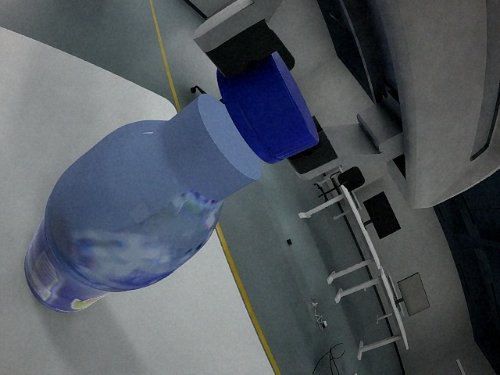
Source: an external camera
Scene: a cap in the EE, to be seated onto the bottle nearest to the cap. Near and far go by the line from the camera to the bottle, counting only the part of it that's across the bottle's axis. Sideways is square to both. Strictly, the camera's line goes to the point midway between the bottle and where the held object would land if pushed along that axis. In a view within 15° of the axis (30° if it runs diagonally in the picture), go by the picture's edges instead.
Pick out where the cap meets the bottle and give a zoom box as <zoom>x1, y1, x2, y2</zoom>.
<zoom>150, 0, 350, 200</zoom>
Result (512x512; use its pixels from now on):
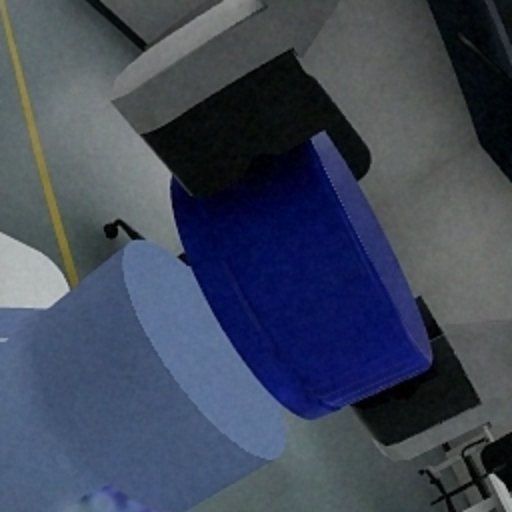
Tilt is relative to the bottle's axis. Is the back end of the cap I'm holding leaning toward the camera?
Yes.
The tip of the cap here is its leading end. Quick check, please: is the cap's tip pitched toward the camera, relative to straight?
No
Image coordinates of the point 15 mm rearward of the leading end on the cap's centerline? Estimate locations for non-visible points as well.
[352, 238]
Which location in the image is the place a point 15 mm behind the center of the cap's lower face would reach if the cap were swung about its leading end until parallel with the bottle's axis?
[346, 226]
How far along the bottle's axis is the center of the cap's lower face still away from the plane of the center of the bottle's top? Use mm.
8 mm
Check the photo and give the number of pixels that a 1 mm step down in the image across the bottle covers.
7.4
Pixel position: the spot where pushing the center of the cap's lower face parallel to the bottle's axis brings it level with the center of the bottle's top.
[210, 318]
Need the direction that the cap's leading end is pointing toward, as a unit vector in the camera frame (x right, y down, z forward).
[-0.85, 0.34, 0.41]
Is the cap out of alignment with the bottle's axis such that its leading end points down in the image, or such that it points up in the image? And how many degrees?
up, 7 degrees
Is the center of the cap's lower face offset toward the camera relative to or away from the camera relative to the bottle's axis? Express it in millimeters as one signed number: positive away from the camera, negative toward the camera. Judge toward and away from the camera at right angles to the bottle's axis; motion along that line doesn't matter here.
6
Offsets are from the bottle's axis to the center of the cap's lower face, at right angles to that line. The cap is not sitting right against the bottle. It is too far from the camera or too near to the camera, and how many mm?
Too far from the camera, by 6 mm.
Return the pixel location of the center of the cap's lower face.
[256, 286]
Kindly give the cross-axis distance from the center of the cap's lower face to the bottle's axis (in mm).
7 mm
